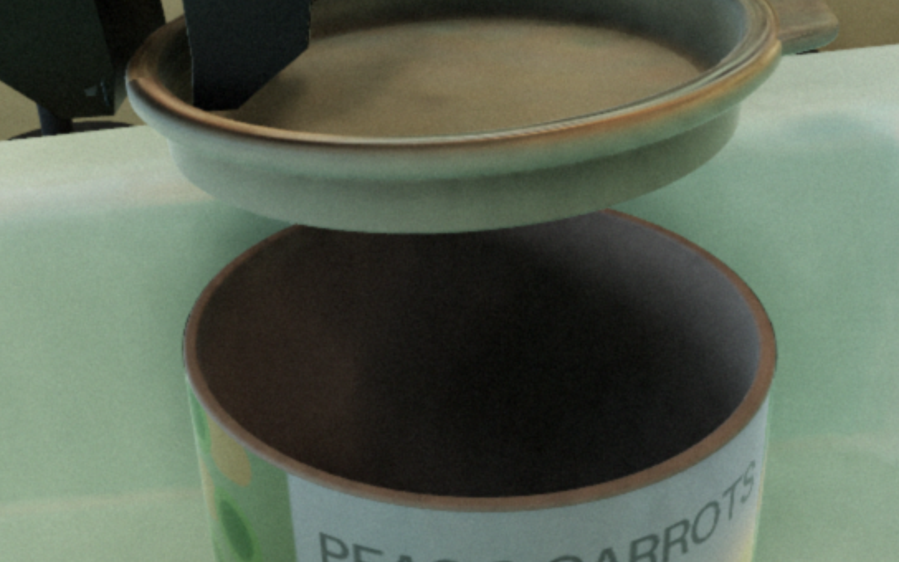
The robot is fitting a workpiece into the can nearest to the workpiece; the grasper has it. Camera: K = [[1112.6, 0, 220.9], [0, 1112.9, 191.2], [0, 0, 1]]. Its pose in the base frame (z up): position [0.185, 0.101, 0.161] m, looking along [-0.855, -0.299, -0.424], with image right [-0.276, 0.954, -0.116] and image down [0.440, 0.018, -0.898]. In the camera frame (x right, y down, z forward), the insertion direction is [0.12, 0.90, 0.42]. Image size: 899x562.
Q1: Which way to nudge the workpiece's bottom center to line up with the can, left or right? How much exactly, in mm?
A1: 1.8 mm right

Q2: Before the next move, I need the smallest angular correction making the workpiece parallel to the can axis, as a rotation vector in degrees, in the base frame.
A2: [-1, 1, 0]

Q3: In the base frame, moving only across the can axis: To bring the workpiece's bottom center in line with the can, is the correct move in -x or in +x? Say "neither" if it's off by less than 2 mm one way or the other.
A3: +x

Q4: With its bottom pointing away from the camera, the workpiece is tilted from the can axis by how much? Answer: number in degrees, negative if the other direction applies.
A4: -1

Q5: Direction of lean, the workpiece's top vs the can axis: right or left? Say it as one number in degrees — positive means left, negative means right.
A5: +1

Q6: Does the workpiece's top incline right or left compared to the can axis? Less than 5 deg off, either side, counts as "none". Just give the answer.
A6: none

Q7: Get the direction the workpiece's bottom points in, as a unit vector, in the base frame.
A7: [0.01, 0.02, -1.00]

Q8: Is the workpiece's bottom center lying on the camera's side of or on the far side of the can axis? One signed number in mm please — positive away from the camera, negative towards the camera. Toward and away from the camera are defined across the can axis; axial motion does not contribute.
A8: +5.2

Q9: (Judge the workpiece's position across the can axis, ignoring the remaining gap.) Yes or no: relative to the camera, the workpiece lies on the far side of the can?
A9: Yes

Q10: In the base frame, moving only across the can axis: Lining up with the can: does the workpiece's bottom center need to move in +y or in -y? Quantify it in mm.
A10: 2.4 mm +y

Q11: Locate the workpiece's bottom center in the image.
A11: (439, 108)

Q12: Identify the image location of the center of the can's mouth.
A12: (462, 313)

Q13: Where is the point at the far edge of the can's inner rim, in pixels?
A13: (457, 194)

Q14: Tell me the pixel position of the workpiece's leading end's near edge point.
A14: (440, 235)

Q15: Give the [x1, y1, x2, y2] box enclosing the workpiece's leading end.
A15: [168, 25, 739, 235]

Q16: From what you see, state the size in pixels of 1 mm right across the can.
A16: 9.2

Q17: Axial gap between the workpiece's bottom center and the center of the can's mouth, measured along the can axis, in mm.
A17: 22.4 mm

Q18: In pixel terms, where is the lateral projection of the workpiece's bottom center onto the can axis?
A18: (457, 126)

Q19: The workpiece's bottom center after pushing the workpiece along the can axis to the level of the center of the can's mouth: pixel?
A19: (445, 289)
